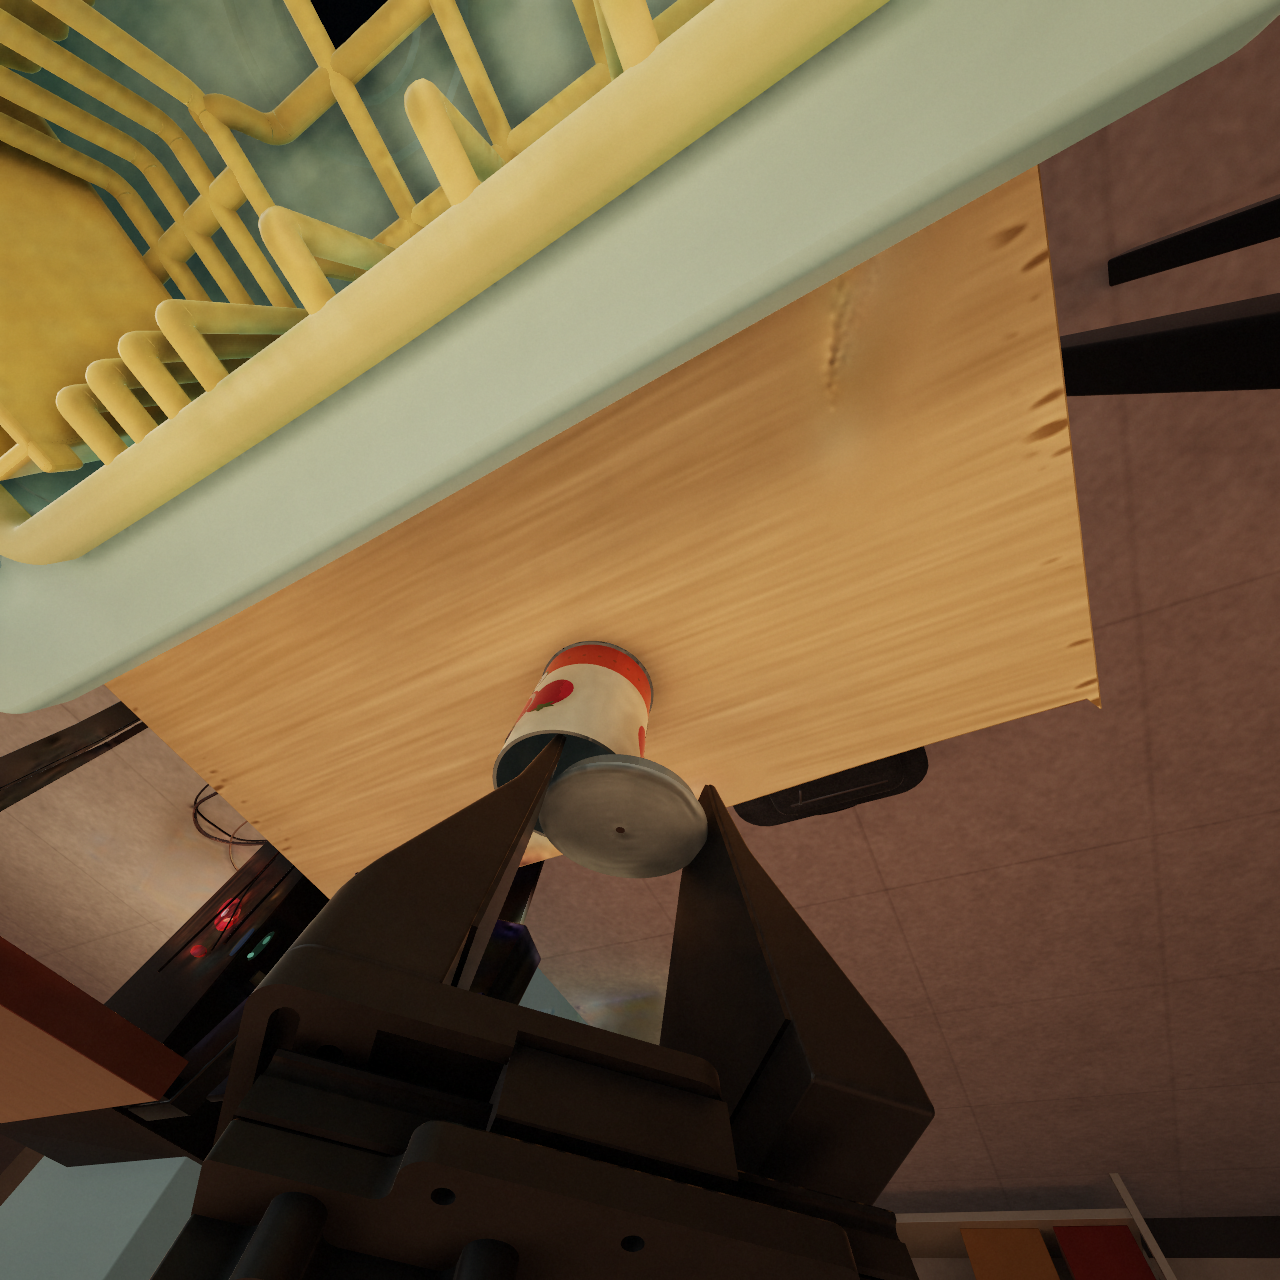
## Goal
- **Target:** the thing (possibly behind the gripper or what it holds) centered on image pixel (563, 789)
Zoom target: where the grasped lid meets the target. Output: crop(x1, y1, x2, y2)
crop(440, 580, 840, 980)
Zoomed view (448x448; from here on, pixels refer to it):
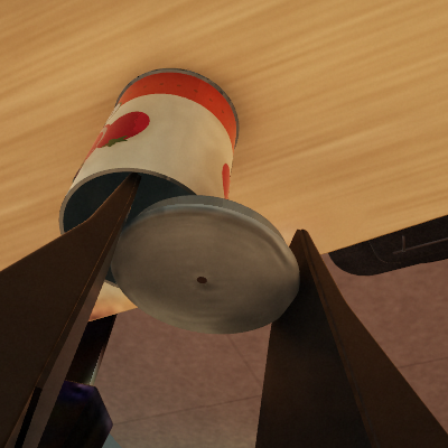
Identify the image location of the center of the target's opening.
(138, 234)
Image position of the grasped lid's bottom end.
(207, 253)
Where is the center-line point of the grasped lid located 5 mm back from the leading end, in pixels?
(204, 270)
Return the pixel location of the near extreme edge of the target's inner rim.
(151, 174)
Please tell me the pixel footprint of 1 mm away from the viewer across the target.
2.7
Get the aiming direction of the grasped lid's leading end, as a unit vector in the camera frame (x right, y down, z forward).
[0.12, -0.52, 0.84]
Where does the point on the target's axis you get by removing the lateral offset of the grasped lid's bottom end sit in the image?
(131, 256)
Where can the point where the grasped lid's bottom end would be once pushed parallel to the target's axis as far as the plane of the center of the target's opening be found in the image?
(210, 232)
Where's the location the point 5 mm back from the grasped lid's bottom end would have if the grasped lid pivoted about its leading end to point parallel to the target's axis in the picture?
(204, 269)
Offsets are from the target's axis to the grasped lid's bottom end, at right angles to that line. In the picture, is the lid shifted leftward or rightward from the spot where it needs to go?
It's shifted rightward.
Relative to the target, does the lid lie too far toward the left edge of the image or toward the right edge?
It lies too far toward the right edge.
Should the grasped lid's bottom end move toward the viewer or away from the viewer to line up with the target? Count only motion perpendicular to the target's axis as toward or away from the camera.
Away
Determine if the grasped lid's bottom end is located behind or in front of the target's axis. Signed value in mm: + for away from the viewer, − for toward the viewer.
-7.2
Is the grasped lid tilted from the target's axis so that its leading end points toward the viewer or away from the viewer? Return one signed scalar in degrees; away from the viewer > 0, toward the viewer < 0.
-6
